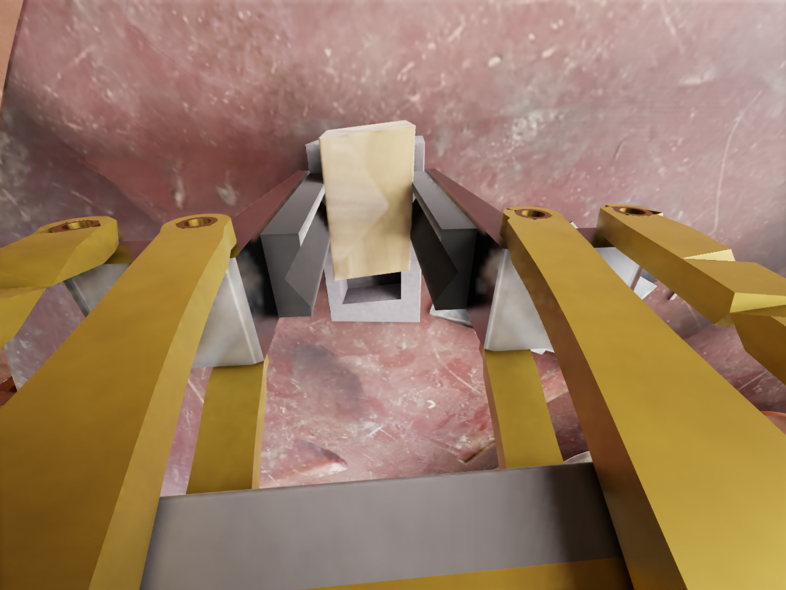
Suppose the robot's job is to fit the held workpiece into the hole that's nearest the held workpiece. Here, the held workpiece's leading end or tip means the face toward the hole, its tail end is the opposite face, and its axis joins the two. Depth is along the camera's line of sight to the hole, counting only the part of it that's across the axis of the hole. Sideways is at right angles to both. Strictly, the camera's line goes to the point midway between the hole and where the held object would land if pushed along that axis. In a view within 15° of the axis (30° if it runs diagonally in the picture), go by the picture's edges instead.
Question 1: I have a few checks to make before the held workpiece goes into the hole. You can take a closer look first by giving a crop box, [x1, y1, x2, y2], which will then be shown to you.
[80, 0, 560, 480]
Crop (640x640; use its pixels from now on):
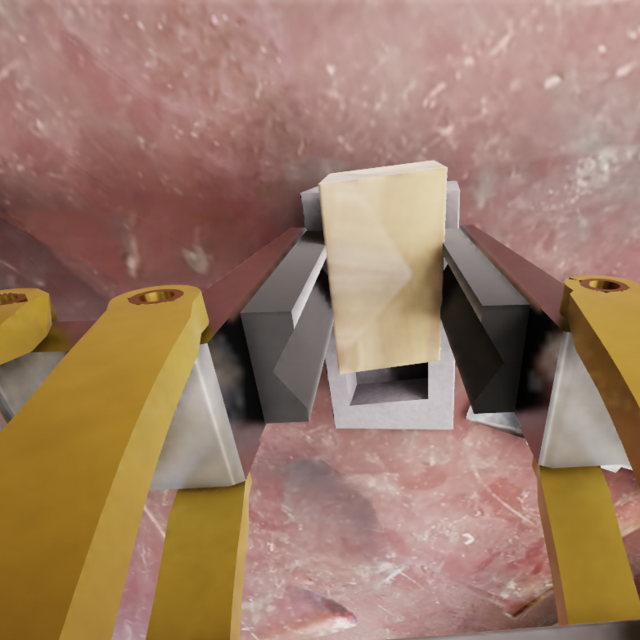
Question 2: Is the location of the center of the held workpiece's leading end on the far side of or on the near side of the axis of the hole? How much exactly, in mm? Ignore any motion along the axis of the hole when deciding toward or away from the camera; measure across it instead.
Near side, 29.8 mm
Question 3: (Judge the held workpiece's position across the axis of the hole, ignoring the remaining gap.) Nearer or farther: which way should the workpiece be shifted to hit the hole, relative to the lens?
Farther
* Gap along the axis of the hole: 2.7 mm
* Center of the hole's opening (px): [384, 342]
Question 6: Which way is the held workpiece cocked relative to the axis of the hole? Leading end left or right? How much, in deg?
Left, 7.4°
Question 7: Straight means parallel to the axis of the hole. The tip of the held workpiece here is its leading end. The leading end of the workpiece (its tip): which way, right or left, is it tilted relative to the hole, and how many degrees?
Left, 7.4°
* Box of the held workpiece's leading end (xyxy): [330, 160, 433, 334]
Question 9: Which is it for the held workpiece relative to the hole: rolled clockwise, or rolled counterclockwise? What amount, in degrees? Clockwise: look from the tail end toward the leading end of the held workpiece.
Clockwise, 1.4°
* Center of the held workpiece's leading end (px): [384, 255]
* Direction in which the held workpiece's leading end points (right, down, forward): [-0.08, -0.53, 0.85]
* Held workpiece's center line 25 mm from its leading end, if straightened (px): [373, 278]
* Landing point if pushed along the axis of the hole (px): [385, 253]
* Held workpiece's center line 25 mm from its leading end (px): [386, 279]
